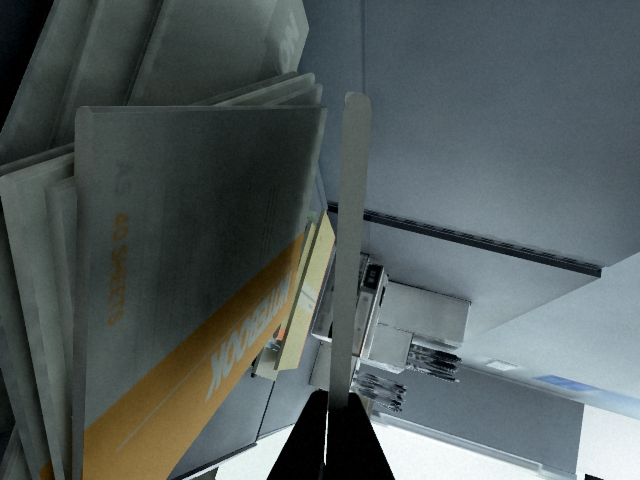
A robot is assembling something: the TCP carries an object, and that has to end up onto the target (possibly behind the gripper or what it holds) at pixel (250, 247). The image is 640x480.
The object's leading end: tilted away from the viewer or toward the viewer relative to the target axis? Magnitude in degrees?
Toward, 7°
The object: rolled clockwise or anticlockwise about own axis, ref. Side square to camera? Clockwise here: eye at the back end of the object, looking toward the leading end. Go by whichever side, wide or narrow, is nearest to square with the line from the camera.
Anticlockwise
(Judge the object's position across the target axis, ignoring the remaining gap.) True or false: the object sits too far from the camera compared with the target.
False
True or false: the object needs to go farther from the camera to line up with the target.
True
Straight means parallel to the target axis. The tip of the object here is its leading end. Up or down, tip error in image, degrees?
Down 12°
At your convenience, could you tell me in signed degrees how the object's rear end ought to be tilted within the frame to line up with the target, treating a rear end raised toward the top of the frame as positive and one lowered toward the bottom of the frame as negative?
-12°
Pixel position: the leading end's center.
(336, 270)
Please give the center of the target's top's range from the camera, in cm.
20.4 cm
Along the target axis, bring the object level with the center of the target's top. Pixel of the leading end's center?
(246, 246)
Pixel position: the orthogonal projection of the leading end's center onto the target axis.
(338, 270)
